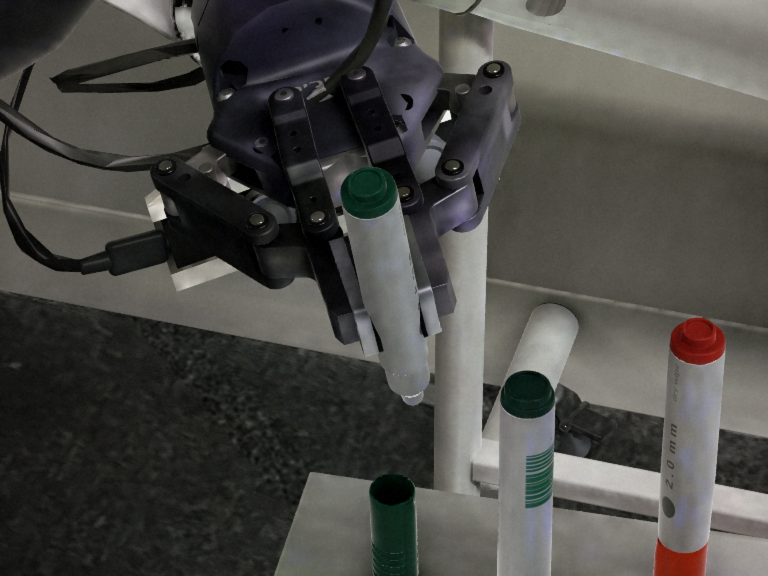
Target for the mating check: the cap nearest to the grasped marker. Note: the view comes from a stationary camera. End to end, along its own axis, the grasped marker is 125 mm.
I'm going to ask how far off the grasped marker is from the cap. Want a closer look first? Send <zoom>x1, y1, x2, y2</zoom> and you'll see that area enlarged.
<zoom>270, 330, 510, 570</zoom>
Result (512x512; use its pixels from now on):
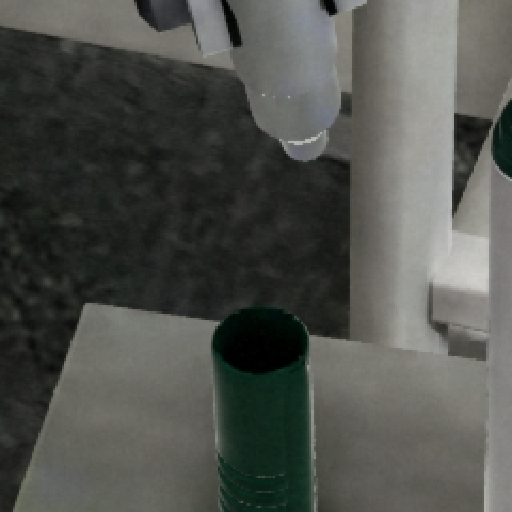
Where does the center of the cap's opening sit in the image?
(260, 341)
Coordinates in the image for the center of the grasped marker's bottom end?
(308, 155)
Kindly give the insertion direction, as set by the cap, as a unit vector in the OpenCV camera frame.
[0.01, 0.75, 0.66]
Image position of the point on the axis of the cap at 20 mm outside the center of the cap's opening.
(259, 253)
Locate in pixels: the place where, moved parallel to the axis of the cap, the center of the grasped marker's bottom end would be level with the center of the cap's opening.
(309, 313)
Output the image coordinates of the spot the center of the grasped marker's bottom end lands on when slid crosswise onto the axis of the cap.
(258, 183)
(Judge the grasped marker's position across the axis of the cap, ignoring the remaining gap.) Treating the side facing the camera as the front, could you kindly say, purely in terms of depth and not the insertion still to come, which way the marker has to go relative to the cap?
Toward the front
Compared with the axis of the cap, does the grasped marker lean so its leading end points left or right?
right
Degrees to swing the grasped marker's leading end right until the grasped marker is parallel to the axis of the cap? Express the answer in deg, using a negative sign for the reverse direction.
-6
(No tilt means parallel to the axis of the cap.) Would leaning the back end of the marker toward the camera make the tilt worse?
Yes
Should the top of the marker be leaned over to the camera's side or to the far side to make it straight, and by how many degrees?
To the far side, 14 degrees.
